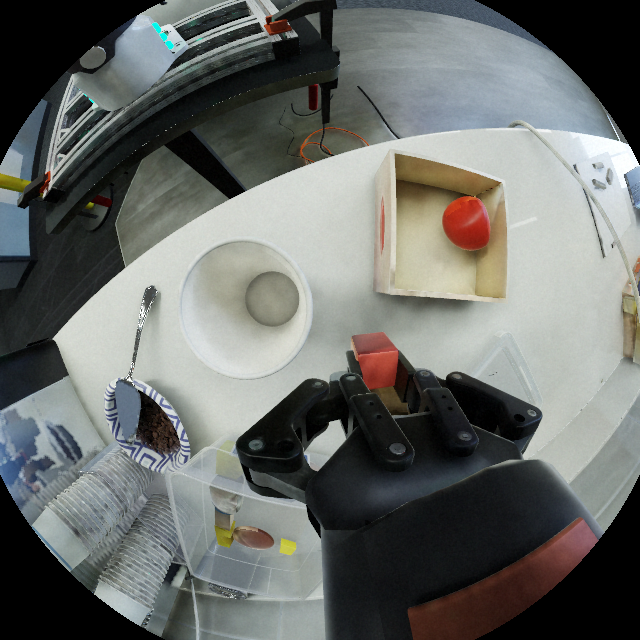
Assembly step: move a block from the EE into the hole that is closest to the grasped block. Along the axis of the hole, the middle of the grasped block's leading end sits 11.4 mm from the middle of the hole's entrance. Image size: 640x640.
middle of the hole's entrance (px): (396, 385)
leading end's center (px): (372, 377)
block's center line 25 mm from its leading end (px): (373, 345)
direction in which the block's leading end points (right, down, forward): [0.06, 0.96, 0.27]
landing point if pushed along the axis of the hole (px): (370, 391)

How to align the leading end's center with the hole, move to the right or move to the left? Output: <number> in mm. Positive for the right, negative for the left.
19

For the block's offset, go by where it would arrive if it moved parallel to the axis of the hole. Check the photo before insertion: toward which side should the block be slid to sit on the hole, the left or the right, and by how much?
The right, 19 mm

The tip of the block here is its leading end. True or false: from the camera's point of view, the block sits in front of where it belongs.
True

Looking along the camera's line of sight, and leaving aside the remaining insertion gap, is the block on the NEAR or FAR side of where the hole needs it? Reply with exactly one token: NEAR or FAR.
NEAR

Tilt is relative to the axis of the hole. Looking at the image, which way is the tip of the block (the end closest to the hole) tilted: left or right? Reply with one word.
right

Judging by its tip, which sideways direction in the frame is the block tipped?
Right

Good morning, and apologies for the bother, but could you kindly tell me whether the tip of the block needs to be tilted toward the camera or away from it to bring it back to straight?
Toward

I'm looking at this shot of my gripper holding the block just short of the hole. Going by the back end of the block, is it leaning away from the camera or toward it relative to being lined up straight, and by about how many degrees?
Toward the camera, 8°
